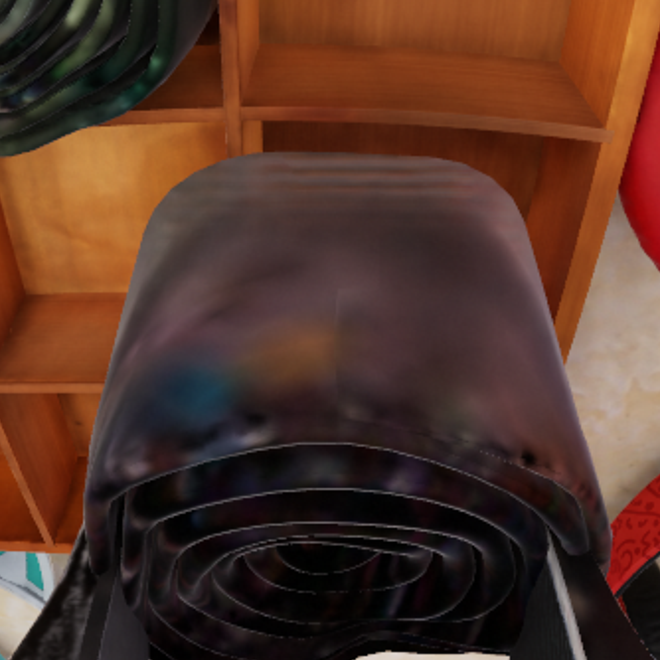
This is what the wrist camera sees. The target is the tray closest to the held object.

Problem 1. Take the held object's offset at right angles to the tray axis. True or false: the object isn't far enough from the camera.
True

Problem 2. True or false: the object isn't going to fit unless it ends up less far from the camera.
False

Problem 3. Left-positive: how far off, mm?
18.7 mm

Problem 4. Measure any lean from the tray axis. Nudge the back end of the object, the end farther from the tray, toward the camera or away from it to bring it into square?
Toward the camera

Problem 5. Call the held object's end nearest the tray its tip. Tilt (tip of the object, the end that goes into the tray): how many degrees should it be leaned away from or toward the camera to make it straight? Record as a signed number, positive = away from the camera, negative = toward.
5°

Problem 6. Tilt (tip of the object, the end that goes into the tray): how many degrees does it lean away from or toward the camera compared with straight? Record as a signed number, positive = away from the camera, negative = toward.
-5°
